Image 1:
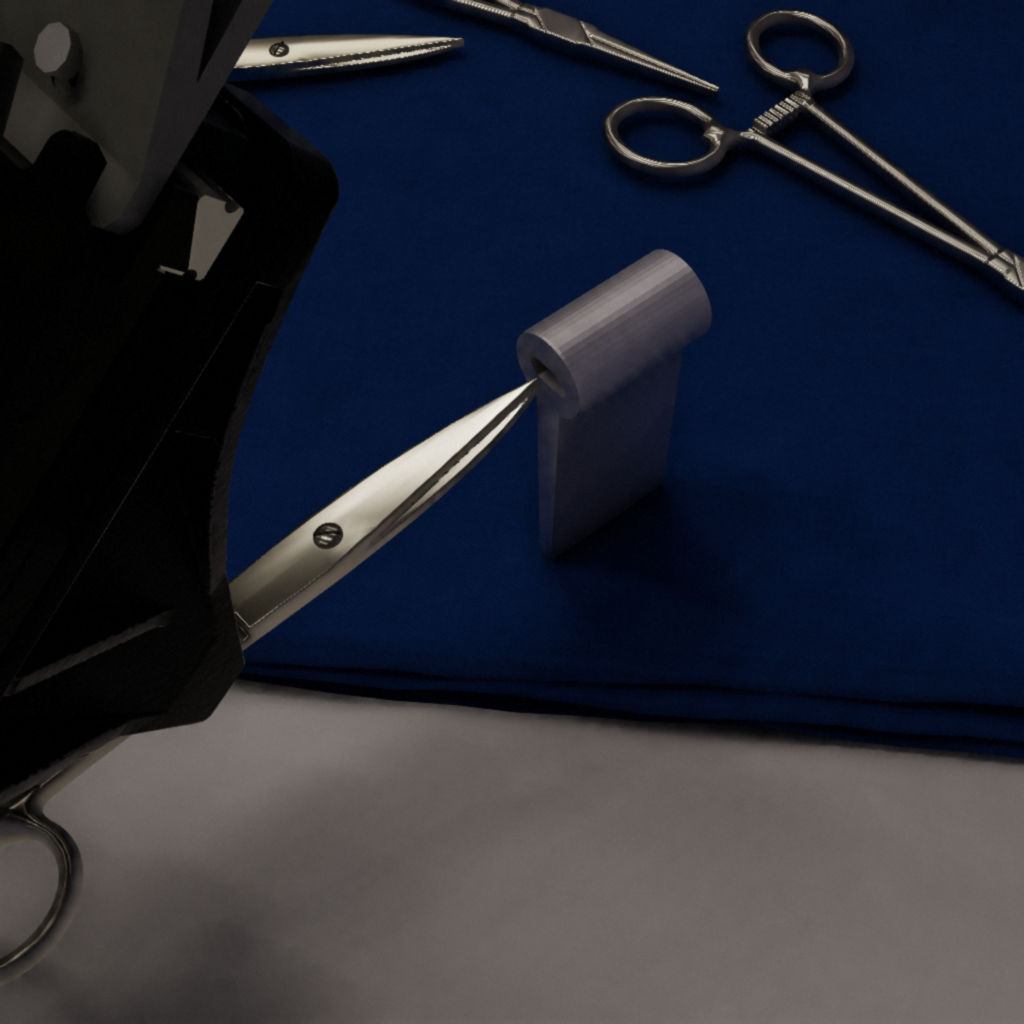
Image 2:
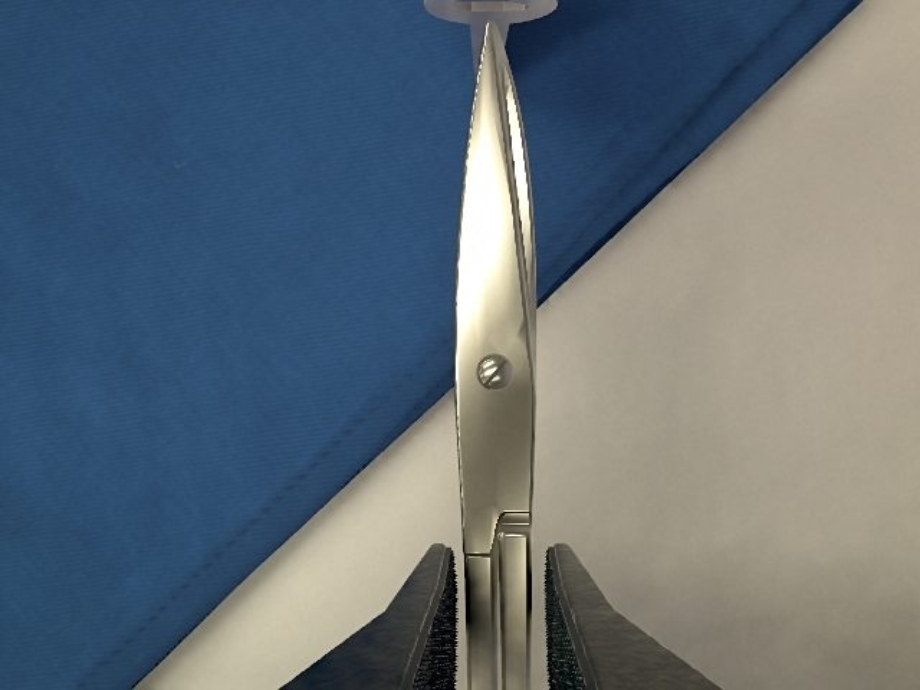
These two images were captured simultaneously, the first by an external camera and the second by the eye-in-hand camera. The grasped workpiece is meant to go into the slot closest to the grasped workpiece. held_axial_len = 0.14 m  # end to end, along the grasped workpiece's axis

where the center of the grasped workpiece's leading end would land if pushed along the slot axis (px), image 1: [547, 376]
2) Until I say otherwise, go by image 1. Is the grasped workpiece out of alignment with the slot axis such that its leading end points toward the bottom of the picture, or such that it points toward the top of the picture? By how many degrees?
up, 5°
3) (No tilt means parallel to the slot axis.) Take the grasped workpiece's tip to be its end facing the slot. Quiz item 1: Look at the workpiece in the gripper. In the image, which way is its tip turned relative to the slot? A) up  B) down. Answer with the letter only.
A
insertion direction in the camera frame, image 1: [0.77, -0.52, 0.37]
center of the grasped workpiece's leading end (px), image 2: [491, 19]
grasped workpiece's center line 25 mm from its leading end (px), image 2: [494, 210]
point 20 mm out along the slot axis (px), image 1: [458, 433]
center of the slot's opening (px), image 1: [547, 376]
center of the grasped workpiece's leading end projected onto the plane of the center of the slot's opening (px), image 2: [491, 6]
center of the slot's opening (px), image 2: [491, 6]
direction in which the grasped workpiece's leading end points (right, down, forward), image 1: [0.76, -0.60, 0.25]
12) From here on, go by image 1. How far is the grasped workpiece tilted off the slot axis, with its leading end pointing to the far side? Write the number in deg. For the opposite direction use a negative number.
-7
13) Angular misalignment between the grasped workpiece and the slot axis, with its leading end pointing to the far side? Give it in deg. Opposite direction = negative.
-7
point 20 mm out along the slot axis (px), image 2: [492, 159]
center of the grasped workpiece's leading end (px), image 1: [540, 381]
